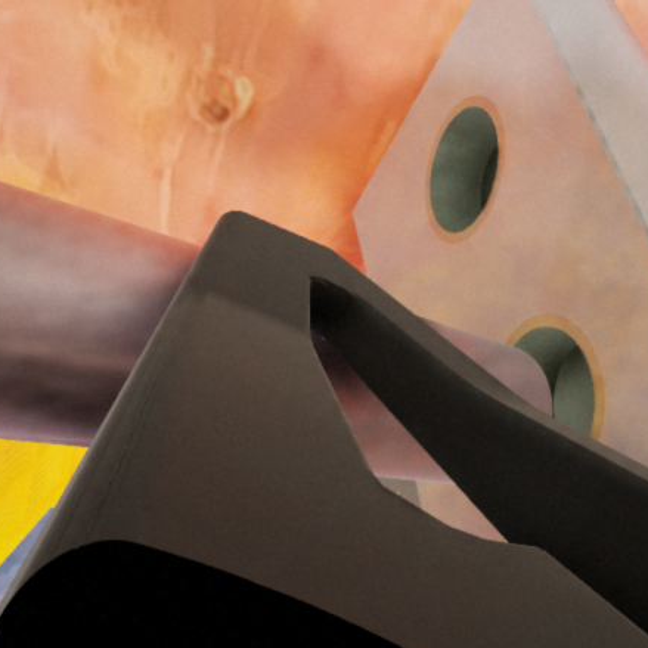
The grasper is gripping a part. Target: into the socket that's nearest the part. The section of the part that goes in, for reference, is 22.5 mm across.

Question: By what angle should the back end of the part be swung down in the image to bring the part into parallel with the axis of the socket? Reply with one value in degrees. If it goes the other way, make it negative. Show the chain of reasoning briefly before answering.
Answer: Leading end at [493, 415]
50 mm back along its center line: [199, 353]
If it were straight, that would be at [157, 409]
The difference has a component of 55.1 px up in the image
At about 8.69 px/mm, that's 55.1 / 8.69 = 6.3 mm
Its back end leans asin(6.3 / 50) = 7° that way, so its leading end points down in the image
=> 7
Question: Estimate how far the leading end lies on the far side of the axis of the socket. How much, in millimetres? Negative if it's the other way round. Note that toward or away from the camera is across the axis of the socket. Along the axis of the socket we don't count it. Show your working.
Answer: Leading end at [493, 415], socket at [541, 402]
Gap along the axis ≈ 11.6 mm
Pushed straight in, it lands at [550, 416]
Its miss has a component of 9.3 px towards the camera
Scale that way ≈ 3.84 px/mm
Offset = 9.3 / 3.84 = 2.4 mm
=> -2.4
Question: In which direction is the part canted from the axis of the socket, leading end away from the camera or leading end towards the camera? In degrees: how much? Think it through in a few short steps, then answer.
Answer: If it were straight, the part would be seen about 54° from end-on
It's seen about 41° from end-on
Its back end leans 54 - 41 = 13° towards the camera, so its leading end points away from the camera
=> away, 13 degrees
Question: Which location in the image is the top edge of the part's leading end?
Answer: [500, 345]
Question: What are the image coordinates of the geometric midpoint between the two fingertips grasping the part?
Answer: [238, 320]
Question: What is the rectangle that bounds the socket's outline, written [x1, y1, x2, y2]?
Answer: [496, 326, 594, 479]
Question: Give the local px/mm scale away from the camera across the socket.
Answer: 3.8
